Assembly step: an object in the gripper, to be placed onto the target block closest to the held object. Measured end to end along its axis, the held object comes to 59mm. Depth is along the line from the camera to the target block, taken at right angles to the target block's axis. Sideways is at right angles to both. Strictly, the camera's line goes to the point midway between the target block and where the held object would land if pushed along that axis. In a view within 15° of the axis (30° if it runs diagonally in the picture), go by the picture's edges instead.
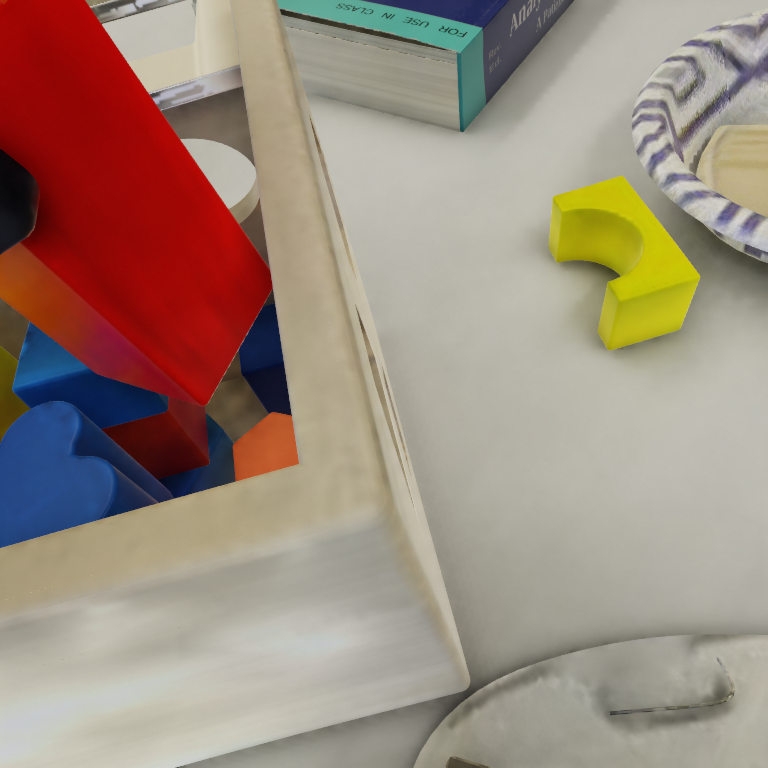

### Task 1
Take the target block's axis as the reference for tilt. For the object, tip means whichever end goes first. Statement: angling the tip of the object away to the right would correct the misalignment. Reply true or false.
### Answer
false
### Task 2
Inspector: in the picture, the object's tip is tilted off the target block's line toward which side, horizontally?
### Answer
Right
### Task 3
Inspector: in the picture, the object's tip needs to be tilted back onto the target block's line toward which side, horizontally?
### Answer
Left
